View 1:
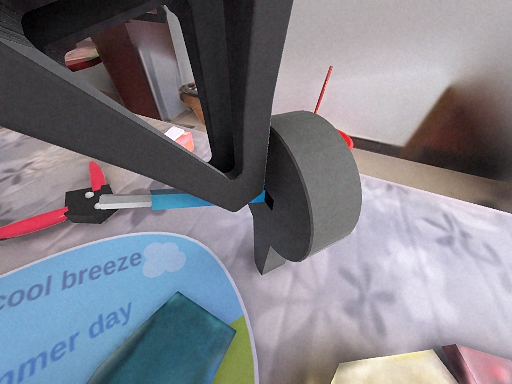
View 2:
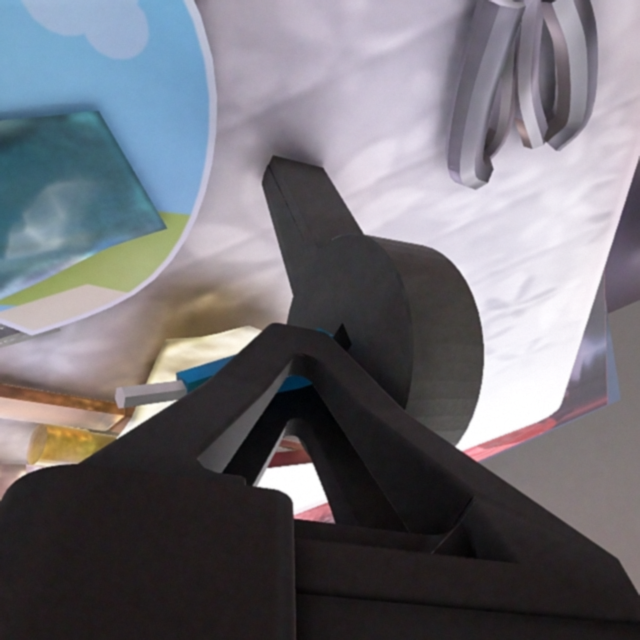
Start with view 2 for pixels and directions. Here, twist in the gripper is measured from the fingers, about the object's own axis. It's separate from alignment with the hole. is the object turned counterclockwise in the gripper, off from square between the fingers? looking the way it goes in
yes
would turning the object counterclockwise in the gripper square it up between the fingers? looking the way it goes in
no
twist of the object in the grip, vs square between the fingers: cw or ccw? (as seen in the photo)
ccw
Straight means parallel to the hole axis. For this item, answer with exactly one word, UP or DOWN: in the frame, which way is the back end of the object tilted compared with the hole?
DOWN
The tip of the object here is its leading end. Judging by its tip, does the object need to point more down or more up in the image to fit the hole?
down
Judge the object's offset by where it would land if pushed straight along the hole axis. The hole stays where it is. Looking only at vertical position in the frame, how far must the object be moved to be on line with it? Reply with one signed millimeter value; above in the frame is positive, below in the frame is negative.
+0.7 mm
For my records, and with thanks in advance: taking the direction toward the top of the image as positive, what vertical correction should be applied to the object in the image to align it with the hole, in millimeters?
+0.7 mm
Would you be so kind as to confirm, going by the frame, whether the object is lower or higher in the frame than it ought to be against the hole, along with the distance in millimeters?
Lower, 0.7 mm
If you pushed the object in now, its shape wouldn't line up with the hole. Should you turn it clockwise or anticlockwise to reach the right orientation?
Turn it clockwise.
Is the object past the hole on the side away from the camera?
No
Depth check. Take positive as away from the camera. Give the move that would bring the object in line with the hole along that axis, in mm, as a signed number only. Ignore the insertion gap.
+1.9
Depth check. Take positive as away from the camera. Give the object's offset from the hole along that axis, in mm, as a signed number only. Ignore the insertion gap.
-1.9
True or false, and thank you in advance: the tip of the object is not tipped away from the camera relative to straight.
False
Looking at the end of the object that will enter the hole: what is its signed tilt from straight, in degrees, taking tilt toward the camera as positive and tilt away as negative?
-13°
